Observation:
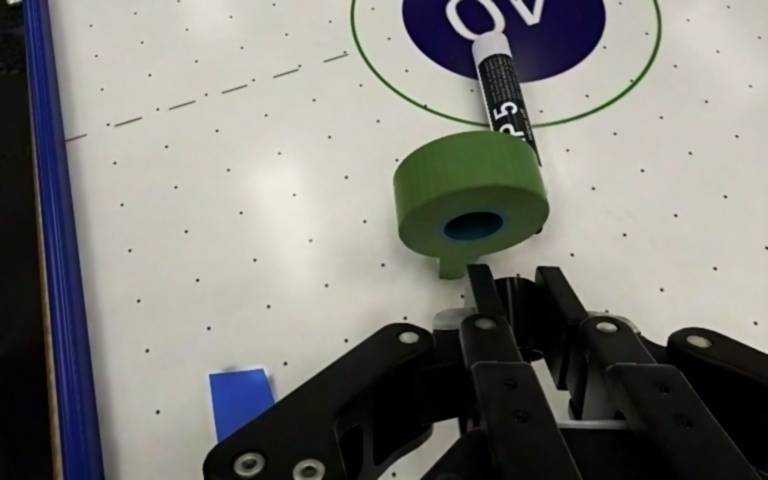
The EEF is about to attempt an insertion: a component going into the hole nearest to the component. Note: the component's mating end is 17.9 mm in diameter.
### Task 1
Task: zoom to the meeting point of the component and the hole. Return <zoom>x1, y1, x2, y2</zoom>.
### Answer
<zoom>420, 170, 610, 360</zoom>
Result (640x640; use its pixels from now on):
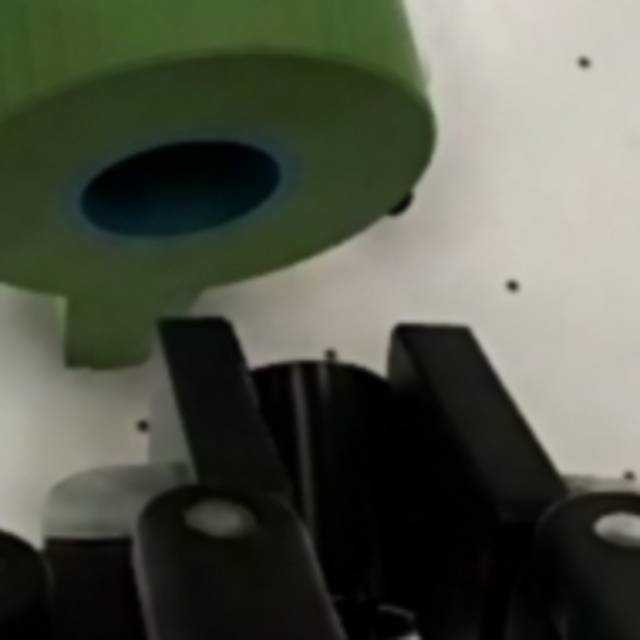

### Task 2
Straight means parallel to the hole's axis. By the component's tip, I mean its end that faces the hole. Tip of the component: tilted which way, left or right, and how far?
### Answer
7° to the right

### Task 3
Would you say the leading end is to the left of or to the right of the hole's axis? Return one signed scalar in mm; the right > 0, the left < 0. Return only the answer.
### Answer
8.1

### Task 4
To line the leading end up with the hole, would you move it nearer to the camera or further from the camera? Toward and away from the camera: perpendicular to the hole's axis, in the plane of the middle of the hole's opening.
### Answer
Nearer

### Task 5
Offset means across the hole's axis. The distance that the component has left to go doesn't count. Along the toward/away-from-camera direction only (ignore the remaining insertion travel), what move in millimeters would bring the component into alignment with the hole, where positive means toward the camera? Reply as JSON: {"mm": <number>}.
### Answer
{"mm": 2.6}
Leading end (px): (303, 390)
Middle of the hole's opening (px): (179, 191)
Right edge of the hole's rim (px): (280, 171)
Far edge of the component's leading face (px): (307, 420)
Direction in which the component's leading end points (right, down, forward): [0.04, -0.89, 0.45]
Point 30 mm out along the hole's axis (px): (231, 472)
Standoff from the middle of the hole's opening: 22.3 mm
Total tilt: 7°
